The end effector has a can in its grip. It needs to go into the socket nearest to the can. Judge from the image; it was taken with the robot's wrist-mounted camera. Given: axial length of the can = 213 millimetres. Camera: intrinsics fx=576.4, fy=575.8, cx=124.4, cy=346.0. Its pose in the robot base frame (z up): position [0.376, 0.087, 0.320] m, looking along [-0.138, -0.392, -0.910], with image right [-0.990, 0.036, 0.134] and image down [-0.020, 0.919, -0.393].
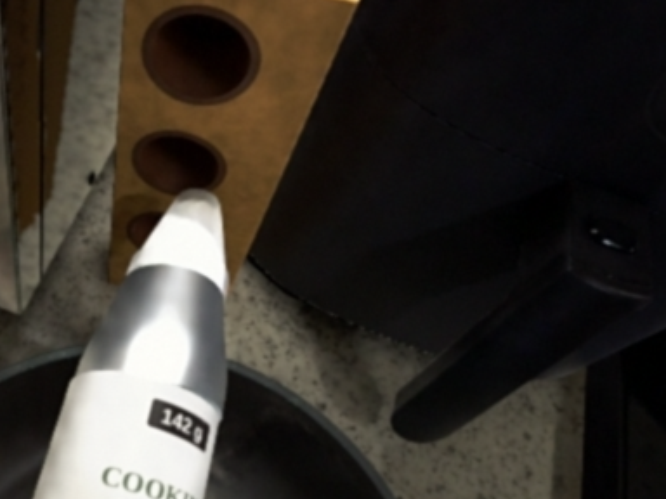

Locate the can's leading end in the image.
(199, 200)

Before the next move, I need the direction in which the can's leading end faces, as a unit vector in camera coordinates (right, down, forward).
[0.25, -0.87, 0.42]

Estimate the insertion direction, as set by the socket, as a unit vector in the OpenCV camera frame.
[0.24, -0.88, 0.41]

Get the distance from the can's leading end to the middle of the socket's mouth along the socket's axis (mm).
23.9 mm

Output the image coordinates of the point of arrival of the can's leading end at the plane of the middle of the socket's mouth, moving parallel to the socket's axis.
(209, 157)

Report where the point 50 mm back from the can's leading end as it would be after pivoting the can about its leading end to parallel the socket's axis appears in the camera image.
(174, 301)

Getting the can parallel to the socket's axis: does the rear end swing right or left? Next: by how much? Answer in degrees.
Right, 0.7 deg

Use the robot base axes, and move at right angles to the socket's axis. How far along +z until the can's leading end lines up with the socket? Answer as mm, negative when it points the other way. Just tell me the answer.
-9.8

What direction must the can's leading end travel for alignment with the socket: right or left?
Left

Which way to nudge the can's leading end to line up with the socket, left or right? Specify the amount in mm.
Left, 12.5 mm

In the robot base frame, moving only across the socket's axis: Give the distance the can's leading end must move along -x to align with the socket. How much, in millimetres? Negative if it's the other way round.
-11.4

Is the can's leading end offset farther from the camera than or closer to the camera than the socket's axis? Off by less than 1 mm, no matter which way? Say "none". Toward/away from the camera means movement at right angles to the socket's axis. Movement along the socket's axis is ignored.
Closer

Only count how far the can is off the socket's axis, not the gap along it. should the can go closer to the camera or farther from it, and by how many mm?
farther from the camera, 9.0 mm

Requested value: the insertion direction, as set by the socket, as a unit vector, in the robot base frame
[-0.28, -0.96, 0.00]

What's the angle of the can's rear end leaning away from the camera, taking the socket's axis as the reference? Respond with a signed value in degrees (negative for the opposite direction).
-0.2

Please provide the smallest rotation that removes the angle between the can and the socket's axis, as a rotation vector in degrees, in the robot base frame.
[0, 0, 1]
